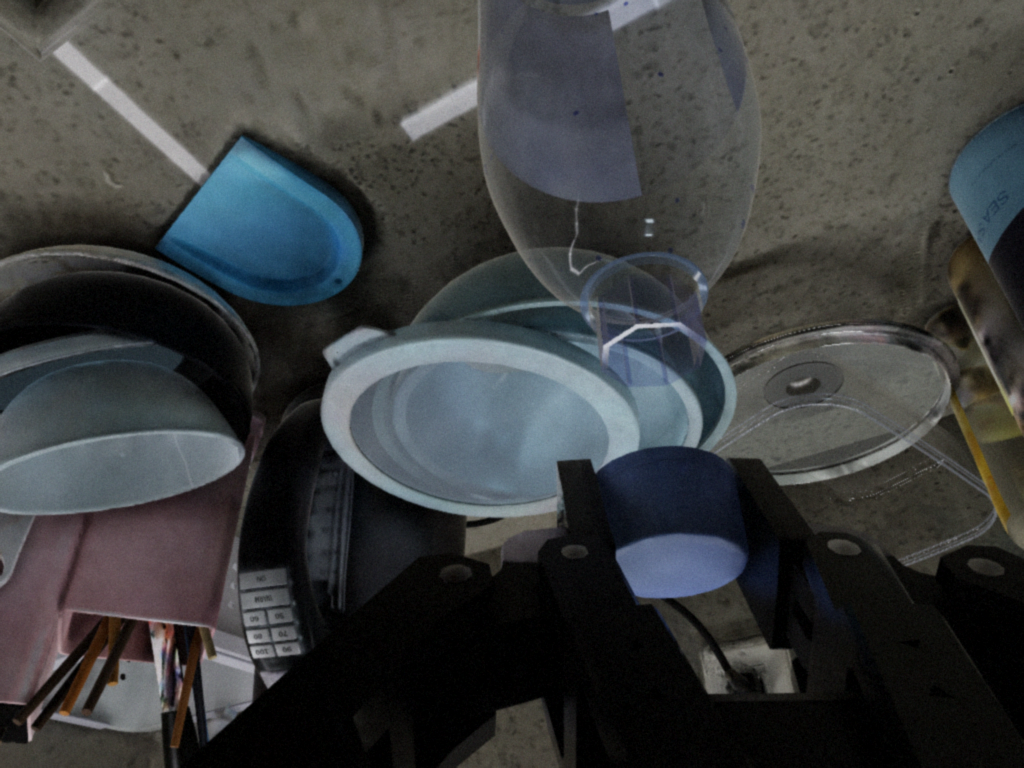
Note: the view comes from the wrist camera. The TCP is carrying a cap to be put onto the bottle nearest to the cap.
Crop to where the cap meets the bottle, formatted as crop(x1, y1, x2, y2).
crop(450, 270, 840, 660)
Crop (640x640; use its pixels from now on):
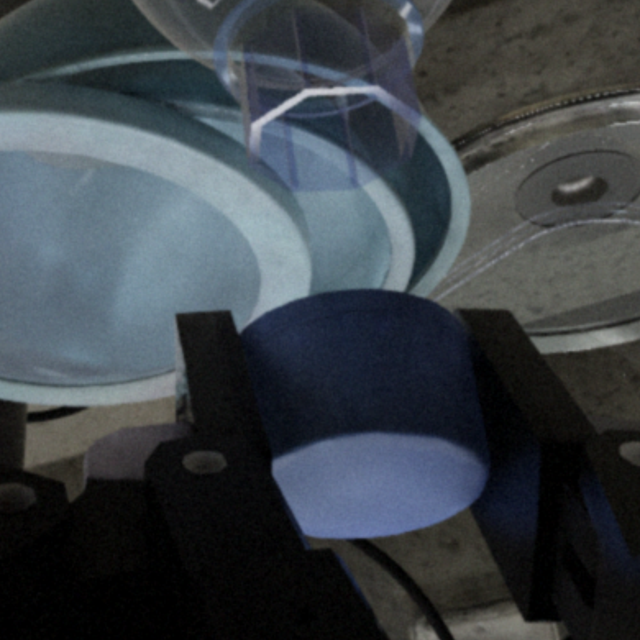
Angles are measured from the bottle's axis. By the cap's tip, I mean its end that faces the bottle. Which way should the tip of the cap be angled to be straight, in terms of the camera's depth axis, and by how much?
Toward the camera, 2.8°
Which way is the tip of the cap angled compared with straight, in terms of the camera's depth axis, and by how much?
Away from the camera, 2.8°
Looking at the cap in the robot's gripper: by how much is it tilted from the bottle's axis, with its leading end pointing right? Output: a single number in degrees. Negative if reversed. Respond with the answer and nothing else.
0.6
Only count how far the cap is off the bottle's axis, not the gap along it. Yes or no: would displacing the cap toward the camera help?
Yes
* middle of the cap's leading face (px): [346, 355]
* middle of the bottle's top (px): [332, 141]
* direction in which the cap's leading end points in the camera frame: [0.00, -0.78, 0.63]
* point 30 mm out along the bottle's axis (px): [363, 329]
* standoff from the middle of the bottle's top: 31 mm
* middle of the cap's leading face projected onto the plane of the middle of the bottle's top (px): [316, 160]
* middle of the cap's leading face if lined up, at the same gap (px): [365, 338]
